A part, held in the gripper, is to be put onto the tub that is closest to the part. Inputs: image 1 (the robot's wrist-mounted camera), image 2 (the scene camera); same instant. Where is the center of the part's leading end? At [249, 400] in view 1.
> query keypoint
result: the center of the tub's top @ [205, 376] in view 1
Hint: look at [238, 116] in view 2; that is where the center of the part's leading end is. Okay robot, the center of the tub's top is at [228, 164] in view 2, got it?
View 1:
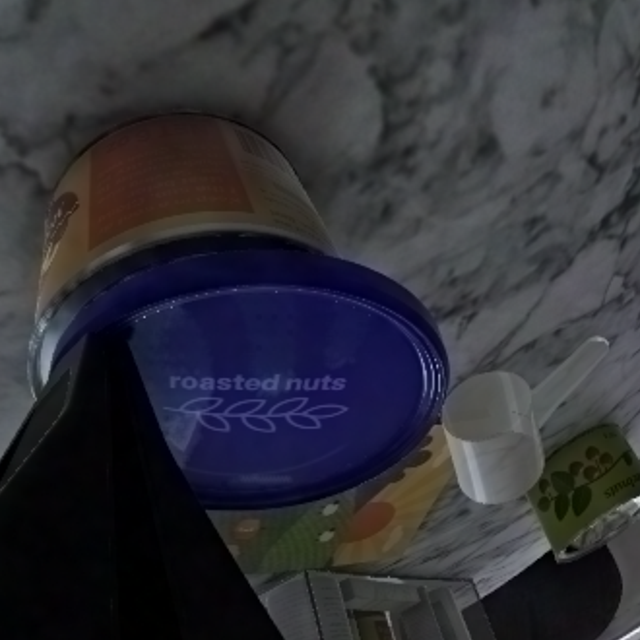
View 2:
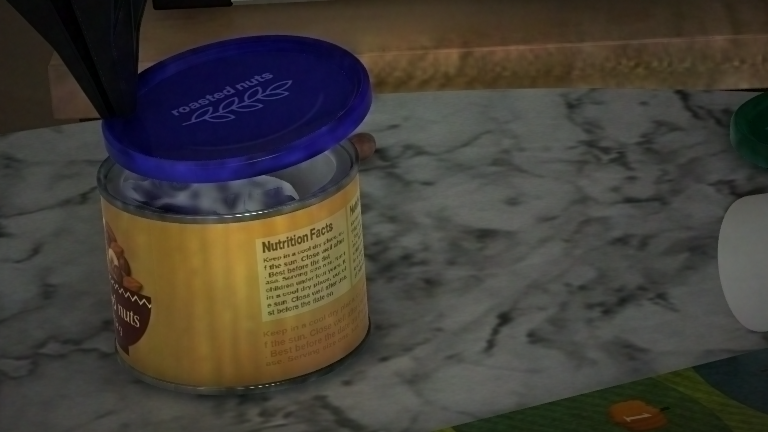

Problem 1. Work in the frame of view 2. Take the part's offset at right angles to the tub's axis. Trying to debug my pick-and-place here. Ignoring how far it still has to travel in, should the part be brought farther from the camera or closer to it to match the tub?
Closer
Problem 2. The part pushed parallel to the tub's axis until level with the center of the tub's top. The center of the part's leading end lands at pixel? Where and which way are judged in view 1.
[238, 358]
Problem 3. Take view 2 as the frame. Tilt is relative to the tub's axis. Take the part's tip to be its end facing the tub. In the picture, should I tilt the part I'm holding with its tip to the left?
Yes
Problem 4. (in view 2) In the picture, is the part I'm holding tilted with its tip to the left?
No
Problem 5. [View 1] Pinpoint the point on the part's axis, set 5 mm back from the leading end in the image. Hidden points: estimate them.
[250, 418]
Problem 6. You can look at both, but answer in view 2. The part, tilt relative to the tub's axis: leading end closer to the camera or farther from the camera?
Farther
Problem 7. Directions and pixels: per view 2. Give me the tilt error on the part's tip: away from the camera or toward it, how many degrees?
Away from the camera, 7°
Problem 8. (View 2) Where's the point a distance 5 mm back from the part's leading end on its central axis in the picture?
[235, 102]
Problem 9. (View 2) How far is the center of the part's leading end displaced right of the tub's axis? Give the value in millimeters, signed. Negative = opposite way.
4.6
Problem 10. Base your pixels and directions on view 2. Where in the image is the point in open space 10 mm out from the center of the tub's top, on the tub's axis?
[225, 135]
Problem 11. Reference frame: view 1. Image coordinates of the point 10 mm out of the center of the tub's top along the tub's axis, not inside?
[211, 407]
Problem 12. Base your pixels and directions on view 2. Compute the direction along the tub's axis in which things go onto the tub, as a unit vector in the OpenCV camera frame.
[0.06, 0.92, 0.39]
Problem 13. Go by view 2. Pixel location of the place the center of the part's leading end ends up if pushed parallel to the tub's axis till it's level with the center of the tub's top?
[241, 153]
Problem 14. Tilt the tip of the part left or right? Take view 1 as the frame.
Left
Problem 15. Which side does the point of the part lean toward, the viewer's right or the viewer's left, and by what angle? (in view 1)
The viewer's right, 9°
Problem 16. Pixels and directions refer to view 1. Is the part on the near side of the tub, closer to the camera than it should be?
Yes
